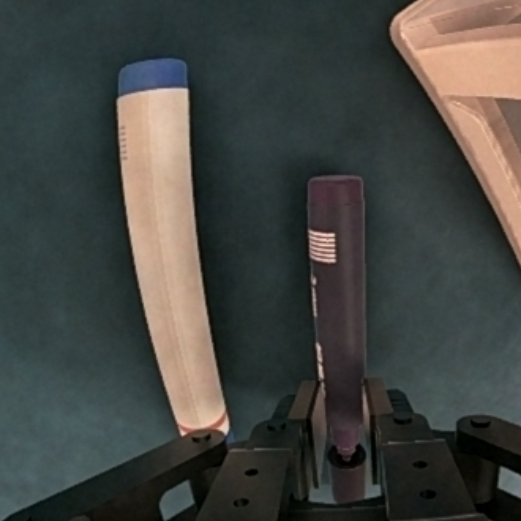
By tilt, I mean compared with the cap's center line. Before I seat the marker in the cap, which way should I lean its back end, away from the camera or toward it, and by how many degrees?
Toward the camera, by 3 degrees.
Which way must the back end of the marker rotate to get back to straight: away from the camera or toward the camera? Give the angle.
Toward the camera, 3°
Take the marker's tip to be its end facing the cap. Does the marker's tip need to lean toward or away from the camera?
It needs to lean away from the camera.
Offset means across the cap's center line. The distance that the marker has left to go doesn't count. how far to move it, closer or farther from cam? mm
farther, 5 mm
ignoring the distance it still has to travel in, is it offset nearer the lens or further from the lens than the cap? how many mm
nearer the lens, 5 mm
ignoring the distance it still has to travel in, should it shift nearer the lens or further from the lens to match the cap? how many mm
further from the lens, 5 mm
